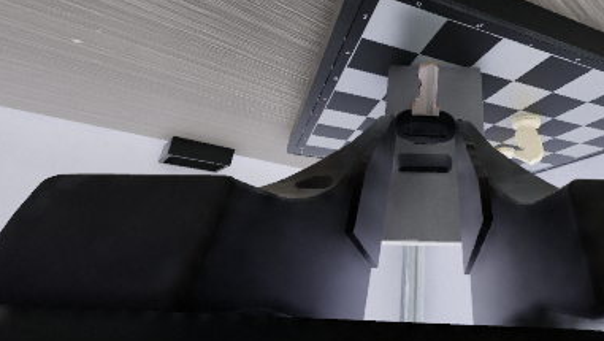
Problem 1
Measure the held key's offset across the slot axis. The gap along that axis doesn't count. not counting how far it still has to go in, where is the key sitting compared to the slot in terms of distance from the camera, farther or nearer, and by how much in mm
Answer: farther, 2 mm
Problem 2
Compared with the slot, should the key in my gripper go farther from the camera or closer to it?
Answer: It should go closer to the camera.
